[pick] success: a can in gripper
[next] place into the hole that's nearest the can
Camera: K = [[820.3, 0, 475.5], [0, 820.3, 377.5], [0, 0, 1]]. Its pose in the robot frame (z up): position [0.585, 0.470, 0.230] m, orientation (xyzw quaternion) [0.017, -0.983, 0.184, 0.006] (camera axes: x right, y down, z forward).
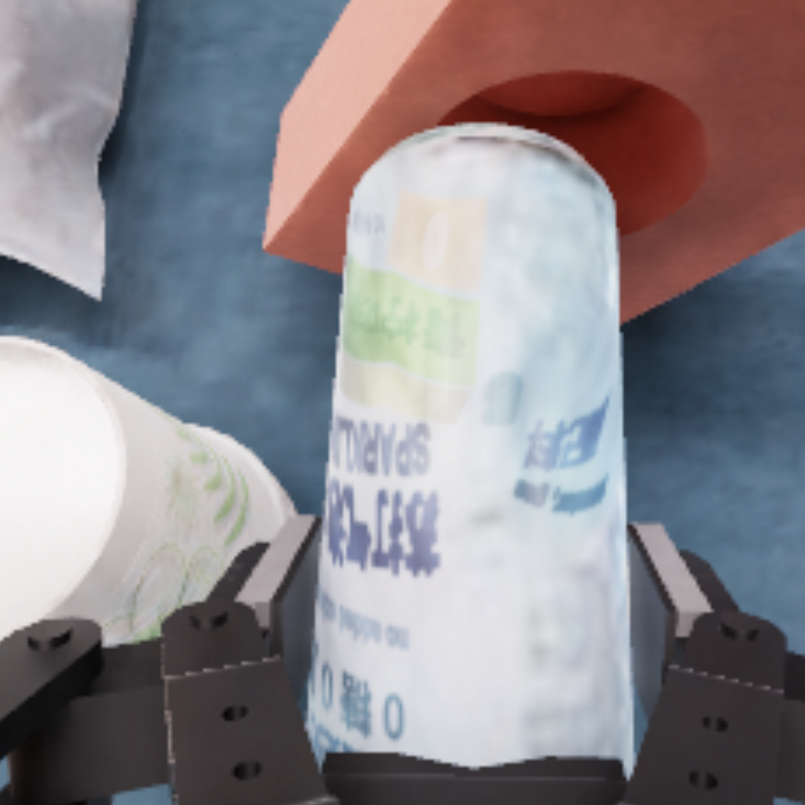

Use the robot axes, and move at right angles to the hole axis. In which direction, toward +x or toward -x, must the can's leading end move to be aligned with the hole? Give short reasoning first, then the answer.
Move to the right ≈ 16.7 mm, along [-1.00, 0.00, 0.06]
Move away from the viewer ≈ -5.2 mm, along [-0.06, 0.00, -1.00]
x: 16.7 × -1.0 + -5.2 × -0.06 = -16.4 mm
So: -x
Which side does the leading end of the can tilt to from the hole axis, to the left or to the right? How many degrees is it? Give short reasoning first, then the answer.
Leading end at (483, 191)
50 mm back along its center line: (477, 419)
If it were straight, that would be at (476, 416)
The difference has a component of 0.9 px to the right
At about 5.24 px/mm, that's 0.9 / 5.24 = 0.2 mm
Its tail end leans asin(0.2 / 50) = 0° that way
So: 0 degrees
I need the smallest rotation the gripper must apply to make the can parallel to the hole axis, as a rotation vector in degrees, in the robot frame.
[2, 0, 0]
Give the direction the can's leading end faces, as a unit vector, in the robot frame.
[0.01, -1.00, 0.04]
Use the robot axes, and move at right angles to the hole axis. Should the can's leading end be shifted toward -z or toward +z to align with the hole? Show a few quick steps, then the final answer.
Move to the right ≈ 16.7 mm, along [-1.00, 0.00, 0.06]
Move away from the viewer ≈ -5.2 mm, along [-0.06, 0.00, -1.00]
z: 16.7 × 0.06 + -5.2 × -1.0 = 6.2 mm
So: +z
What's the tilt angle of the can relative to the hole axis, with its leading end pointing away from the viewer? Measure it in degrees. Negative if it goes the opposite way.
-2
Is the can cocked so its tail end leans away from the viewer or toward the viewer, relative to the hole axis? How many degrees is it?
Away, 2 degrees
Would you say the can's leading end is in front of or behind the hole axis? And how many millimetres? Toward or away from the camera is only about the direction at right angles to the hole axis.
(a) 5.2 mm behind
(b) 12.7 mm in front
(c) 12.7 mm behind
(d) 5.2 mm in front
a
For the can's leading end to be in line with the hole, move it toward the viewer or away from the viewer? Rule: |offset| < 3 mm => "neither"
Toward
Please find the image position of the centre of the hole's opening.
(564, 171)
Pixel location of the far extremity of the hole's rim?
(557, 244)
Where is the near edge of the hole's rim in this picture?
(573, 71)
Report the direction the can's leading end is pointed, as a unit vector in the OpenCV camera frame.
[0.03, -0.95, 0.32]
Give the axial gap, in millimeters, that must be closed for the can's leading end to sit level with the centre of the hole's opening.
1.2 mm
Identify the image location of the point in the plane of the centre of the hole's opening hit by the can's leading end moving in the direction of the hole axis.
(483, 186)
